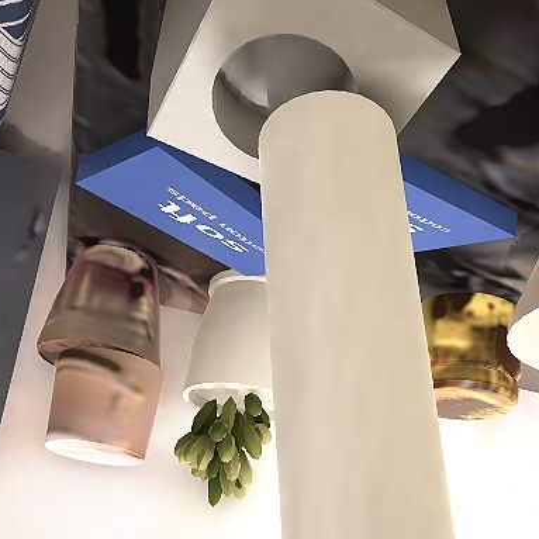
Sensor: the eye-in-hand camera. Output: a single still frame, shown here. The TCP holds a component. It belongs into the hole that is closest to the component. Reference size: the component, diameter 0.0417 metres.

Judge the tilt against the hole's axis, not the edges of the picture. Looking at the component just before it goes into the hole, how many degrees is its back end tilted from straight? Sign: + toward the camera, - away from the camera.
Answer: -9°
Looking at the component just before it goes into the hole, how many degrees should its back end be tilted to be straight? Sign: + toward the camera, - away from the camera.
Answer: +9°
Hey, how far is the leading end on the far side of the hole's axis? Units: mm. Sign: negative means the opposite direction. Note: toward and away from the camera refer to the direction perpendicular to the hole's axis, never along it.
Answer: 11.5
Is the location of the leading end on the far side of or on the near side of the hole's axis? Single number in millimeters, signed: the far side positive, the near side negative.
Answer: 11.5
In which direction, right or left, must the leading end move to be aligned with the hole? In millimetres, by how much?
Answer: 11.3 mm left
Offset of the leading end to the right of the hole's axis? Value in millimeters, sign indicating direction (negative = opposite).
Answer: 11.3
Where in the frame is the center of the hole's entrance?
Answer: (285, 104)
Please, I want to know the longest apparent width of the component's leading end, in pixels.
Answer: 137
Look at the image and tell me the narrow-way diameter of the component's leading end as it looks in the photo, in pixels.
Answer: 100
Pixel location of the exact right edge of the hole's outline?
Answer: (358, 98)
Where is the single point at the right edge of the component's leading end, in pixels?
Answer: (395, 139)
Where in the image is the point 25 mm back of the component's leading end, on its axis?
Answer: (334, 211)
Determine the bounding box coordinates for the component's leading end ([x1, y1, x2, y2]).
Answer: [258, 91, 395, 191]
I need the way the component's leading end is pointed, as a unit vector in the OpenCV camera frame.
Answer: [-0.10, -0.92, 0.39]
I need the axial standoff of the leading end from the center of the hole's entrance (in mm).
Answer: 5.2
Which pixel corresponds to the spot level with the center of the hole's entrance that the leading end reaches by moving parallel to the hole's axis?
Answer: (326, 134)
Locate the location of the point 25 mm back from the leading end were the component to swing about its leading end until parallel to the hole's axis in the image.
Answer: (334, 201)
